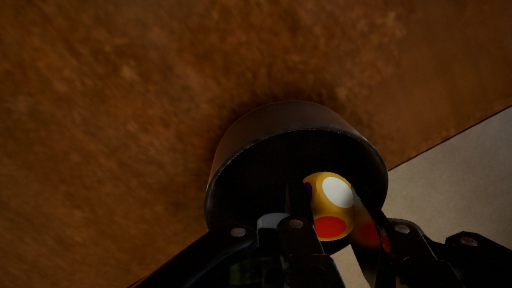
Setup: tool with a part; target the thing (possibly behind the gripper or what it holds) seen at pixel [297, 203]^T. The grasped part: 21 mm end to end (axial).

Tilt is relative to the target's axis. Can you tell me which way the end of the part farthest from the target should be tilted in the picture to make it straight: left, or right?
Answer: Right

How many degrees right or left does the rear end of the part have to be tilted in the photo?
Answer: 10° right.

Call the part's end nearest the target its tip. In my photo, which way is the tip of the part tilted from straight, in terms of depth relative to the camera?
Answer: Toward the camera

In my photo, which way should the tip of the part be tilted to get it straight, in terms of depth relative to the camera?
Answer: Away from the camera

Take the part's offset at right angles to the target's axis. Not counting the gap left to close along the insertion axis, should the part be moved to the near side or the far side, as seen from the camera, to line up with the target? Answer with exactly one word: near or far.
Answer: far

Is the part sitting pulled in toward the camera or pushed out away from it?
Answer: Pulled in toward the camera, 7.0 mm.

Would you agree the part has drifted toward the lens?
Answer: Yes

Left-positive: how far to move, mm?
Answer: 13.3 mm

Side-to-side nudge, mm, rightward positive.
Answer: -13.3 mm

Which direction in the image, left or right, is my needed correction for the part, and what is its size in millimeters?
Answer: Left, 13.3 mm
